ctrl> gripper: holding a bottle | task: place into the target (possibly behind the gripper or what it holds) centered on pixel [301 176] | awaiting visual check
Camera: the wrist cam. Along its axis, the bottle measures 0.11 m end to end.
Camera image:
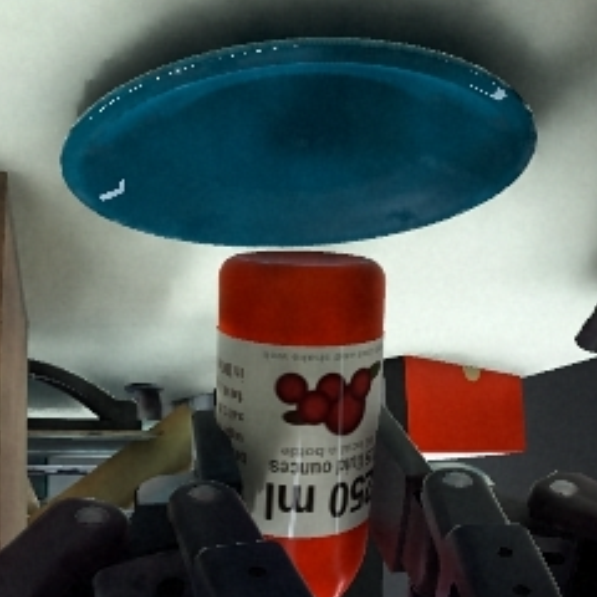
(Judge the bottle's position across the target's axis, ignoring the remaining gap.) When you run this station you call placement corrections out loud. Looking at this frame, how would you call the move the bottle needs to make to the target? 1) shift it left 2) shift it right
2
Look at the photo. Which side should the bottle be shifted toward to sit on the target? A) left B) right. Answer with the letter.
B
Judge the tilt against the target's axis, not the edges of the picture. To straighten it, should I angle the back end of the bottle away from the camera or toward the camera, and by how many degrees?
Toward the camera, 23 degrees
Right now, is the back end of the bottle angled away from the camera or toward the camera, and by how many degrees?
Away from the camera, 23 degrees
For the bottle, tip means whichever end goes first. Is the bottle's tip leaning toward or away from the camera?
It's leaning toward the camera.
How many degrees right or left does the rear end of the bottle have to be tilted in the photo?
5° right.
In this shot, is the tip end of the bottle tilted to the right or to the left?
It's tilted to the right.
